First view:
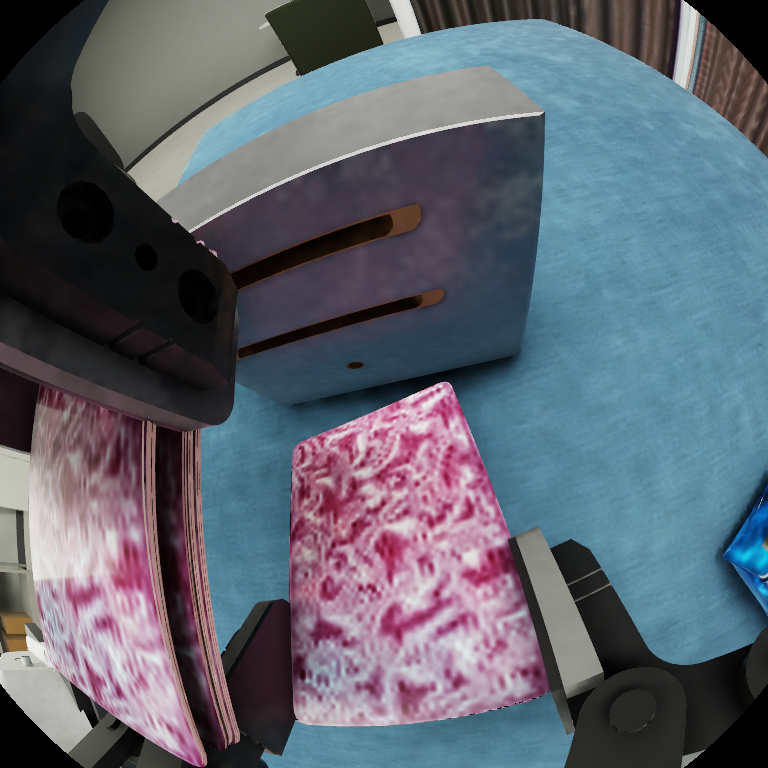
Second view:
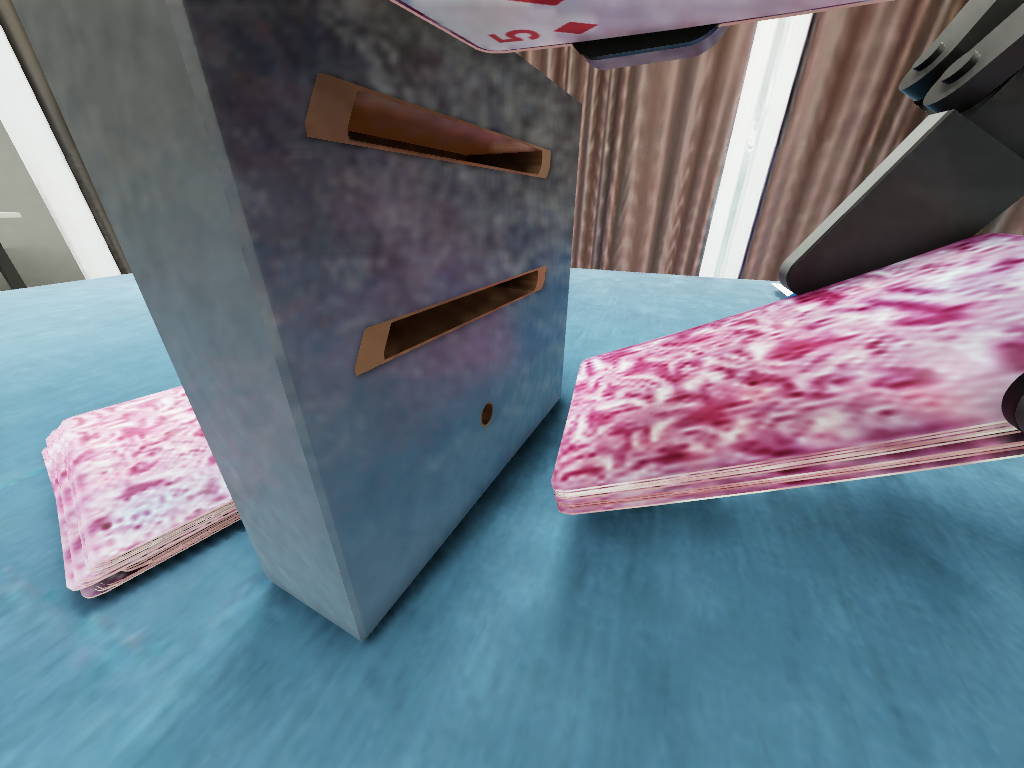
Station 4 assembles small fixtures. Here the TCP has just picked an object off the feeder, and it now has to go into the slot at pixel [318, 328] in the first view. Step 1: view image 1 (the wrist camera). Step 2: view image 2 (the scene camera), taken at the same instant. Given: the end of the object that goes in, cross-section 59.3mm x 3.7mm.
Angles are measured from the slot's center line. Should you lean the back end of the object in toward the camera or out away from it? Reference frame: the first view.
away
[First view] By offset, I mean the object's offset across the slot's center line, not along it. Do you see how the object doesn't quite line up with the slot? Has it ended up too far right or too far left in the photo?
It's ended up too far right.
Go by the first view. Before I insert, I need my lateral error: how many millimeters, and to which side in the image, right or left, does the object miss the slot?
12.1 mm, right
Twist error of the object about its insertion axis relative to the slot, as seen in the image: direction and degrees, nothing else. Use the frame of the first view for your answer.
counterclockwise 4.5°
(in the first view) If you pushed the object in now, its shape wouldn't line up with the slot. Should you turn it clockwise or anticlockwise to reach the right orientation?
Turn it clockwise.
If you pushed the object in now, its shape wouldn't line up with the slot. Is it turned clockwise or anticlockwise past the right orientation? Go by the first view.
It's turned anticlockwise past it.
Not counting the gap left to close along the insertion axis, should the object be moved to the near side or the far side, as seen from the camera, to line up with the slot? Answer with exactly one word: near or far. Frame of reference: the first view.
near
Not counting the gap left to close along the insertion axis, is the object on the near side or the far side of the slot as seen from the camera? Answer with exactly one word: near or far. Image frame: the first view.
far
